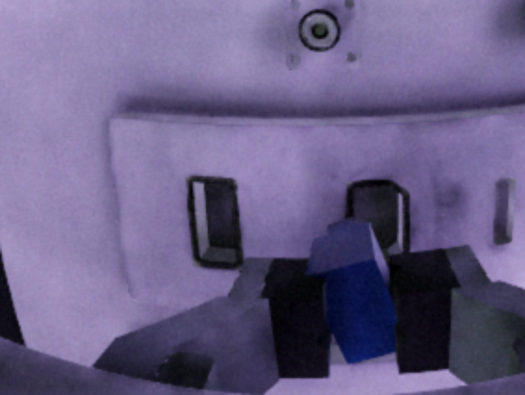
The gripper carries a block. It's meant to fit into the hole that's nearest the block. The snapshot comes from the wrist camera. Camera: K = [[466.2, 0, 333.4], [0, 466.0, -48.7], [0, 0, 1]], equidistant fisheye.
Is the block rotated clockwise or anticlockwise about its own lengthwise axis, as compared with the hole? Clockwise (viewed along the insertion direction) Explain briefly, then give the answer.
Across its leading end, its midline runs from [339, 255] to [373, 244]
Matched to the hole, that would run from [338, 250] to [374, 249]
So it's rolled about 18° anticlockwise
=> Anticlockwise
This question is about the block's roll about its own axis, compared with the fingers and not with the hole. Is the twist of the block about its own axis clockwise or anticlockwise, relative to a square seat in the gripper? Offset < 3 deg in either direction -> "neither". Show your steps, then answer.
Across its leading end, its midline runs from [339, 255] to [373, 244]
Square in the fingers, that would run from [338, 251] to [374, 249]
So it's rolled about 17° anticlockwise
=> Anticlockwise
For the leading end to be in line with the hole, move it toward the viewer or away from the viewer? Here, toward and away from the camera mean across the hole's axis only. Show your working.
Leading end at [356, 250], hole at [378, 227]
Gap along the axis ≈ 2.7 mm
Pushed straight in, it lands at [356, 245]
Its miss has a component of 15.0 px away from the viewer
Scale that way ≈ 3.86 px/mm
Offset = 15.0 / 3.86 = 3.9 mm
=> Toward
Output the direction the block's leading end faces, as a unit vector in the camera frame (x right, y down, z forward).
[0.03, 0.17, 0.98]
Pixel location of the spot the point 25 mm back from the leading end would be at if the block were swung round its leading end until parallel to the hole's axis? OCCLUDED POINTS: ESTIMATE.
[360, 310]
